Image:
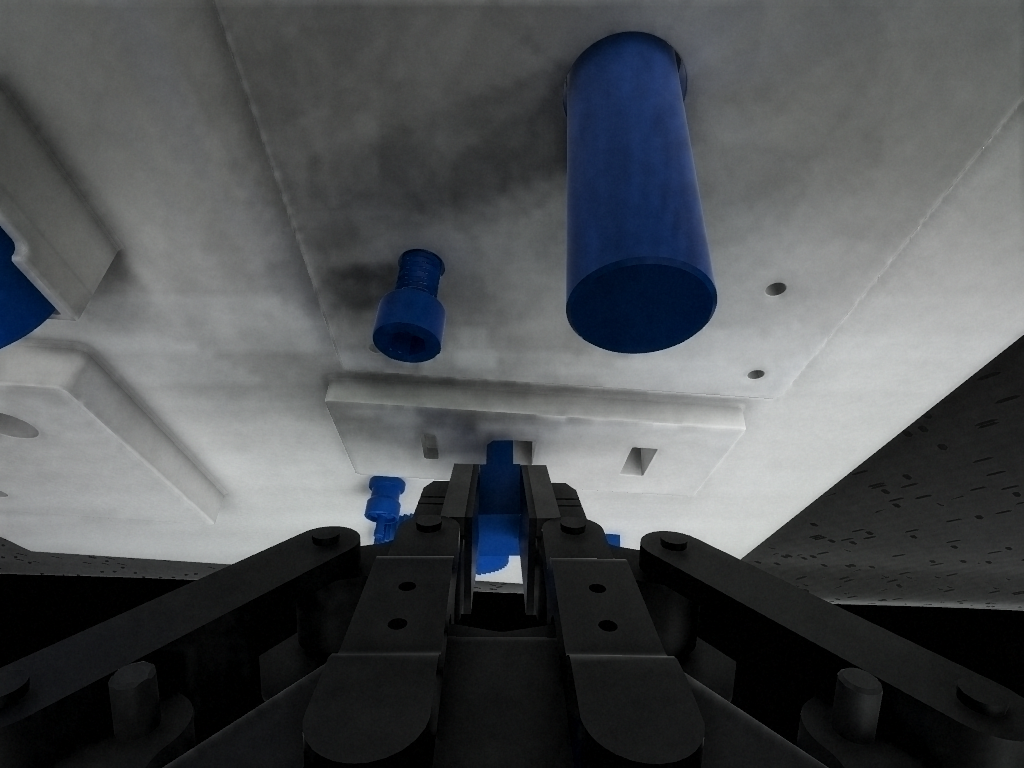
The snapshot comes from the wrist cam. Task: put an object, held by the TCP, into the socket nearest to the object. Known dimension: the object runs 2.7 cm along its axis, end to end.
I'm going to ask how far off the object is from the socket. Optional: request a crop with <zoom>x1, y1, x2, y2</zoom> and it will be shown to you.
<zoom>400, 360, 590, 550</zoom>
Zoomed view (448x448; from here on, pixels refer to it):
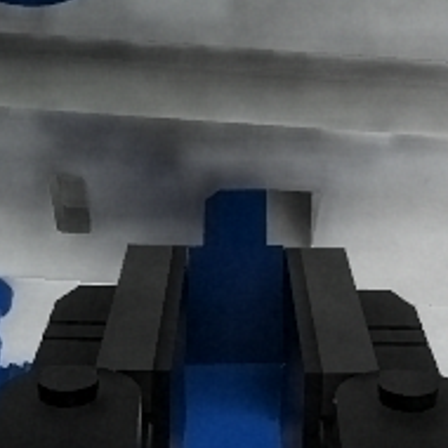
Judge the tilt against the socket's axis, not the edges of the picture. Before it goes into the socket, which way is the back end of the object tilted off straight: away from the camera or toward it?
The back end is tilted 13° toward the camera.
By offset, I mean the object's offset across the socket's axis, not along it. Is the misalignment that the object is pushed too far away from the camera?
No
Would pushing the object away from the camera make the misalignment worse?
No
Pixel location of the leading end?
(236, 231)
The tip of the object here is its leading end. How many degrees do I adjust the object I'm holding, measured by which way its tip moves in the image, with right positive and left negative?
3°
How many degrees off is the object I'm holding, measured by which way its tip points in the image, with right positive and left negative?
-3°
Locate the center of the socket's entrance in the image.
(277, 223)
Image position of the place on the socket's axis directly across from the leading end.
(276, 244)
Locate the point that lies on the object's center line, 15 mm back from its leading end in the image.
(235, 329)
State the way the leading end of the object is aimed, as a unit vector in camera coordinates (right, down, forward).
[-0.01, -0.70, 0.71]
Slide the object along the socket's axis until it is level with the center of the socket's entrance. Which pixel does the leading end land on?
(237, 210)
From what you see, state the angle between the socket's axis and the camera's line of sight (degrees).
64
